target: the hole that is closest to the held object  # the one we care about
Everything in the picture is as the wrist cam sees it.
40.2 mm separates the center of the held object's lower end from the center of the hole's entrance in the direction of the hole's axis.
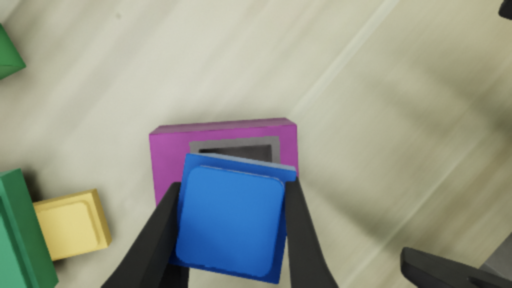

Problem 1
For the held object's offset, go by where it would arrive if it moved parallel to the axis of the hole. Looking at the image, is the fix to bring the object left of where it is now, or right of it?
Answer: The fix is to bring it left.
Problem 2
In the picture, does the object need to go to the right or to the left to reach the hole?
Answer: It needs to go to the left.
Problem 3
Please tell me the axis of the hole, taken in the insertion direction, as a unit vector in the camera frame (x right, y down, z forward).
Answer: [-0.09, -0.16, 0.98]
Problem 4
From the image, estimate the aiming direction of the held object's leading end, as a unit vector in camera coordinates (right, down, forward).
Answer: [0.09, 0.02, 1.00]
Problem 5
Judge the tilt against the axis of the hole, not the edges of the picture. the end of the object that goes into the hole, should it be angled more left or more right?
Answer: left
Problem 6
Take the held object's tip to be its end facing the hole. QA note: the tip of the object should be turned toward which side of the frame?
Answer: Left
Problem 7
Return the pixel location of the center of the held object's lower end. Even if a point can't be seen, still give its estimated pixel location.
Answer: (246, 201)
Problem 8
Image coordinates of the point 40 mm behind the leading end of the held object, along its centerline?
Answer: (230, 219)
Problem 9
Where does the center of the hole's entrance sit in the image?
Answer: (237, 182)
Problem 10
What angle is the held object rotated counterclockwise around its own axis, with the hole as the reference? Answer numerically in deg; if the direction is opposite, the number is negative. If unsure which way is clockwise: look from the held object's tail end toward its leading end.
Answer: -12.5
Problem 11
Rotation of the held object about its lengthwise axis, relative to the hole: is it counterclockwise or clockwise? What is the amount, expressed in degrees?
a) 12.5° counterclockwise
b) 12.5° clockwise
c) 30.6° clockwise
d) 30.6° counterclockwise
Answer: b
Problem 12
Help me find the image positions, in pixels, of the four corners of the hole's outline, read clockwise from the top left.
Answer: (198, 149), (271, 144), (274, 213), (204, 219)
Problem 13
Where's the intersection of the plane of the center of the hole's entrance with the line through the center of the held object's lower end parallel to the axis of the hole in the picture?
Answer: (241, 175)
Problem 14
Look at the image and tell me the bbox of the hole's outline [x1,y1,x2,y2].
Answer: [198, 144, 274, 219]
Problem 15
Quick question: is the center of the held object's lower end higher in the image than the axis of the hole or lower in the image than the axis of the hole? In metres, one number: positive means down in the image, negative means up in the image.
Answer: -0.0032
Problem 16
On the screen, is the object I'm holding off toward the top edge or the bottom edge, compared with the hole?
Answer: top
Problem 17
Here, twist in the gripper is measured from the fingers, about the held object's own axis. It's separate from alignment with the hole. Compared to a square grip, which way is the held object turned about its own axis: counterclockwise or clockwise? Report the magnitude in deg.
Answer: Clockwise, 10.9°
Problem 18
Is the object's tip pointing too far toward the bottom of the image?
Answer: Yes
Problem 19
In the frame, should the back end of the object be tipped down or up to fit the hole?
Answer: down
